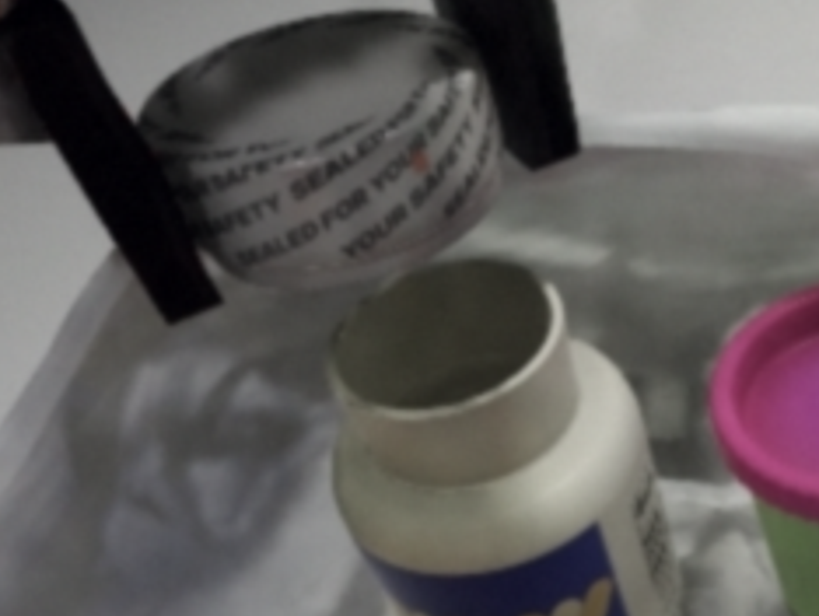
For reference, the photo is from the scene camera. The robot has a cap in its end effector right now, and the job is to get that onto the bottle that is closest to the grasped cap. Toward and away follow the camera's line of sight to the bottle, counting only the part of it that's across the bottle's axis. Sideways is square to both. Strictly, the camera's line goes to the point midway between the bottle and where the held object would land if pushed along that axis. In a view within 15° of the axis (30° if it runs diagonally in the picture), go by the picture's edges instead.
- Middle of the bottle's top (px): (443, 331)
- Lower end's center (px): (358, 205)
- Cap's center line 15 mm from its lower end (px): (316, 97)
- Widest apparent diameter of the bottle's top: 246 px
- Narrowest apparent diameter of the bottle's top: 146 px
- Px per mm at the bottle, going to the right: 7.5
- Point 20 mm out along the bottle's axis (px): (395, 211)
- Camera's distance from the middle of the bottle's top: 16.6 cm
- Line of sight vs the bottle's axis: 53°
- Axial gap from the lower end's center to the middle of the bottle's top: 19 mm
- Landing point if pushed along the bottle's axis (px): (406, 320)
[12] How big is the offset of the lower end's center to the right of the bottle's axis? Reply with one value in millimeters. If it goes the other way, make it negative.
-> -4
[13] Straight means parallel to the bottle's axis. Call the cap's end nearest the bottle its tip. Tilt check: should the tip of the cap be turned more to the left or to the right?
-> right
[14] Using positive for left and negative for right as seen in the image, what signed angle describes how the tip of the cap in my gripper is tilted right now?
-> 2°
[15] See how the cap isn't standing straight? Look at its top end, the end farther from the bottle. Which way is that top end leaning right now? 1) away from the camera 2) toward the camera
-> 1
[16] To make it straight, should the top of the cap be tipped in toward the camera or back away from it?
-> It should be tipped 2 degrees in toward the camera.
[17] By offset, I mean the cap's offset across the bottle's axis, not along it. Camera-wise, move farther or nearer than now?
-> Nearer
